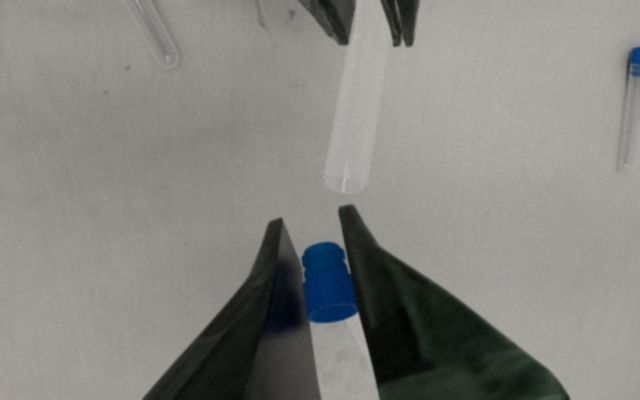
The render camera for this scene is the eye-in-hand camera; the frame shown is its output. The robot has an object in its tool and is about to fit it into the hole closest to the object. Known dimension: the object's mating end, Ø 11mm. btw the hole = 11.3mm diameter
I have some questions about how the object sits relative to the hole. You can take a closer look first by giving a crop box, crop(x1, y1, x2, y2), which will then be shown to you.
crop(210, 160, 420, 370)
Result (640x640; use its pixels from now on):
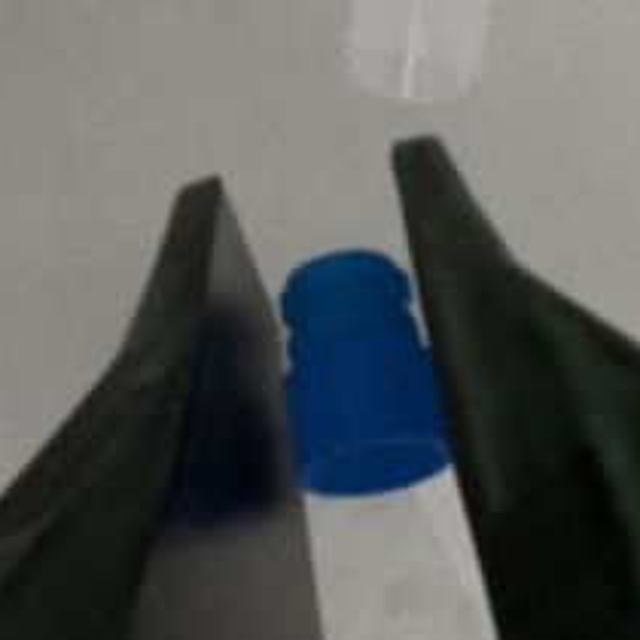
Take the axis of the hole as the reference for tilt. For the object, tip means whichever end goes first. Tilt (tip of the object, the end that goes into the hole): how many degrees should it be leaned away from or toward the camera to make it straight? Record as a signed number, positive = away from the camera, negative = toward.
-13.3°
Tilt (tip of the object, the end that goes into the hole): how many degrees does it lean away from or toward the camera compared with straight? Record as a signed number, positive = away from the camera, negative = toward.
13.3°
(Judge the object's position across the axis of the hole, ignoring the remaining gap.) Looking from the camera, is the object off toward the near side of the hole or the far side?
Near side
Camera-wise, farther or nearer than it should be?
Nearer
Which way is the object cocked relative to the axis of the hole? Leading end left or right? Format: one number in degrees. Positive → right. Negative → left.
-18.6
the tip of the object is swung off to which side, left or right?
left
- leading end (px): x=341, y=276
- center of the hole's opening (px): x=410, y=77
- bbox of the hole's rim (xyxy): [346, 51, 475, 101]
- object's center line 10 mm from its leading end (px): x=361, y=388
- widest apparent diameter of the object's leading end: 132 px
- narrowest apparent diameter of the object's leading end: 57 px
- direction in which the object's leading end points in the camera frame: [-0.16, -0.84, 0.51]
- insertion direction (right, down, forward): [0.17, -0.93, 0.32]
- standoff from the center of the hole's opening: 19.0 mm
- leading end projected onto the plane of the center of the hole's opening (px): x=378, y=65
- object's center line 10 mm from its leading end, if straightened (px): x=320, y=395
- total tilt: 22.7 deg
